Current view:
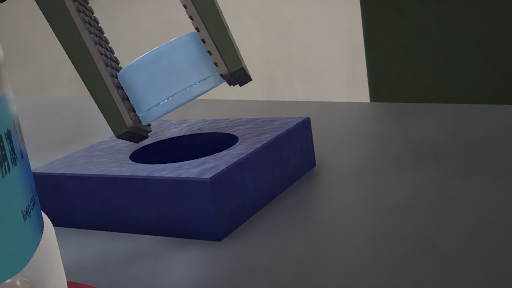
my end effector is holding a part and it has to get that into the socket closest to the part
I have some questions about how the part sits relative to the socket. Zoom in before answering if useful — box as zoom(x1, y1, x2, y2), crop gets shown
zoom(60, 0, 320, 260)
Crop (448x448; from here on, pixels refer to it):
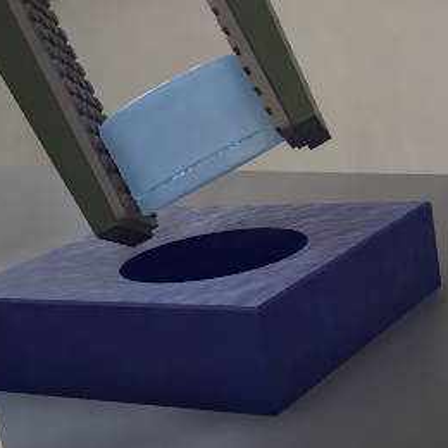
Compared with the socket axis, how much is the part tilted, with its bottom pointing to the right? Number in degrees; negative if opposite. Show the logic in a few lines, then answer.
Bottom at (216, 177)
10 mm back along its center line: (191, 131)
If it were straight, that would be at (207, 126)
The difference has a component of 17.3 px to the left
At about 5.28 px/mm, that's 17.3 / 5.28 = 3.3 mm
Its back end leans asin(3.3 / 10) = 19° that way, so its bottom points to the right
Answer: 19
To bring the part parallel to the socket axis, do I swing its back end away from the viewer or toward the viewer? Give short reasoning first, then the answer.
If it were straight, the part would be seen about 80° from end-on
It's seen about 91° from end-on
Its back end leans 91 - 80 = 11° away from the viewer, so its bottom points toward the viewer
Answer: toward
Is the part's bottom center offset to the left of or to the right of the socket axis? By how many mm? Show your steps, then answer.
Bottom at (216, 177), socket at (214, 253)
Gap along the axis ≈ 14.6 mm
Pushed straight in, it lands at (229, 250)
Its miss has a component of 15.6 px to the right
Scale that way ≈ 5.16 px/mm
Offset = 15.6 / 5.16 = 3.0 mm
Answer: right, 3.0 mm
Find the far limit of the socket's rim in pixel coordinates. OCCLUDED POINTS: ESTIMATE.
(211, 232)
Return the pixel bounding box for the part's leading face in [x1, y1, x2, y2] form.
[144, 138, 288, 217]
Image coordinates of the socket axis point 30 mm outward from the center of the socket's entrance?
(186, 100)
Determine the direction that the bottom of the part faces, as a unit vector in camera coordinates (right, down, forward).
[0.48, 0.87, 0.09]
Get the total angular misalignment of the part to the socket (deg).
22°
